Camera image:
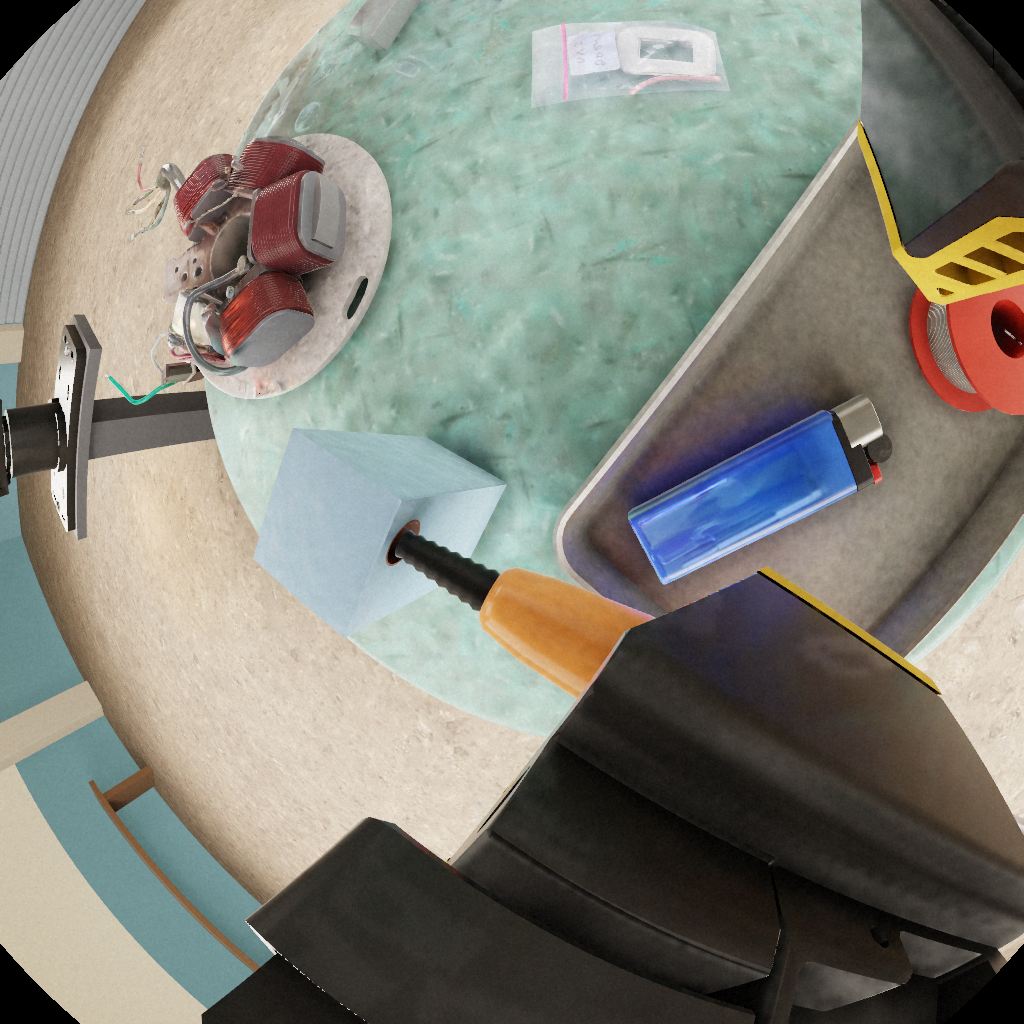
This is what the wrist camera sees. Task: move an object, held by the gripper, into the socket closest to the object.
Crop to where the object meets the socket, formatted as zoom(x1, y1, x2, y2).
zoom(320, 470, 530, 680)
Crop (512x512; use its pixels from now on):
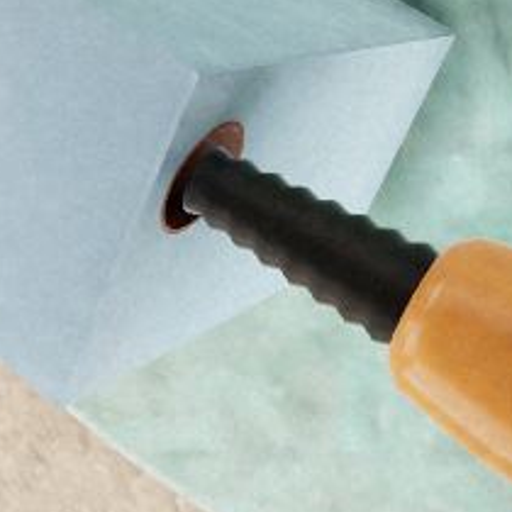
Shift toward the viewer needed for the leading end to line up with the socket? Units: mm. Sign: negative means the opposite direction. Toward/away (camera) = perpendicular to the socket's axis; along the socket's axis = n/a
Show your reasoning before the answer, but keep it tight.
Leading end at [200, 176], socket at [203, 178]
Gap along the axis ≈ 1.1 mm
Pushed straight in, it lands at [191, 170]
Its miss has a component of 13.8 px toward the viewer
Scale that way ≈ 4.08 px/mm
Offset = 13.8 / 4.08 = 3.4 mm
Answer: -3.4
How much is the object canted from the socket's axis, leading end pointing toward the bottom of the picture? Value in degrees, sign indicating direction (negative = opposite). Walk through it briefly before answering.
Leading end at [200, 176]
20 mm back along its center line: [387, 284]
If it were straight, that would be at [379, 295]
The difference has a component of 13.4 px toward the top of the picture
At about 11.46 px/mm, that's 13.4 / 11.46 = 1.2 mm
Its rear end leans asin(1.2 / 20) = 3° that way, so its leading end points toward the bottom of the picture
Answer: 3
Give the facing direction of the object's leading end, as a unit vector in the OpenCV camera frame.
[-0.87, -0.45, 0.20]
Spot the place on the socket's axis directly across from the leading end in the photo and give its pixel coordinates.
[212, 184]
